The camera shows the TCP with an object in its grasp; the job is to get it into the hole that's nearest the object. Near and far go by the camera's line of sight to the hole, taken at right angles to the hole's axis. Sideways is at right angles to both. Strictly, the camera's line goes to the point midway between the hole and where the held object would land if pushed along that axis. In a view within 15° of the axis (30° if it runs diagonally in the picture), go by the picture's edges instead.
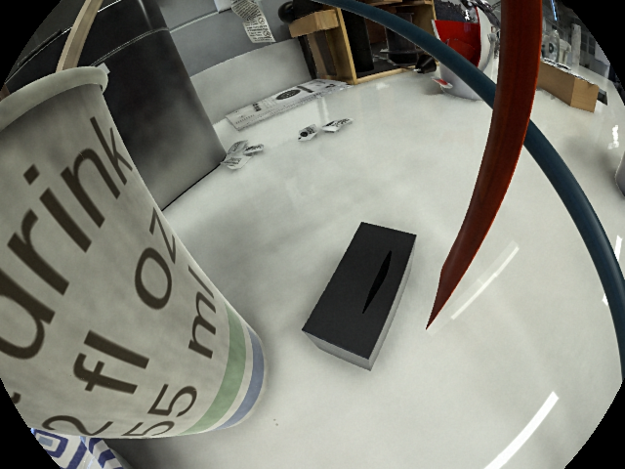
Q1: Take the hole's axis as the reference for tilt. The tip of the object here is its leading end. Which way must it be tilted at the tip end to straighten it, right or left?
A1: right
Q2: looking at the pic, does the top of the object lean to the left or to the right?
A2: right
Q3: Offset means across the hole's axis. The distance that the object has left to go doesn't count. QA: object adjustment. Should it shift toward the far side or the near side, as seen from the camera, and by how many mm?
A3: Far side, 3.4 mm
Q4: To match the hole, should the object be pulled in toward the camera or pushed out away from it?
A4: Pushed out
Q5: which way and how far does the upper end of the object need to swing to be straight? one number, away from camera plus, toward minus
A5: -7°
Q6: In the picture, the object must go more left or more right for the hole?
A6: More left
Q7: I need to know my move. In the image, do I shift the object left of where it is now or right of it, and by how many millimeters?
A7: Left of it, 20.3 mm
